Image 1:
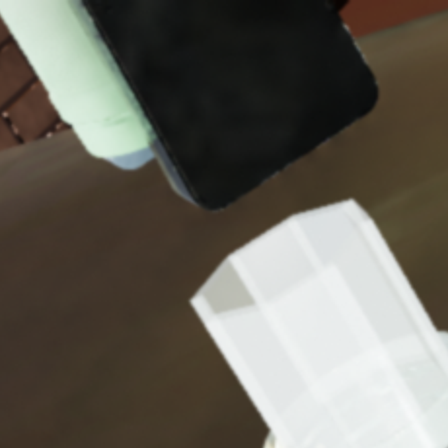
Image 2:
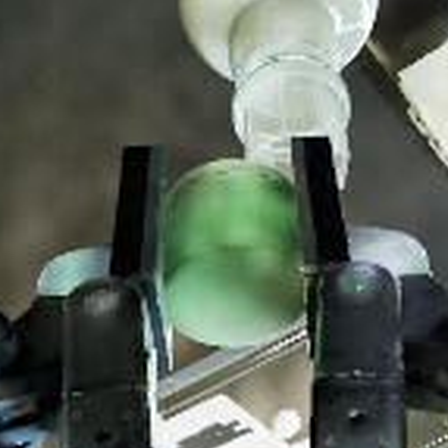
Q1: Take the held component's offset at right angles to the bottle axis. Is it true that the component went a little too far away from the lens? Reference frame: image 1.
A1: Yes
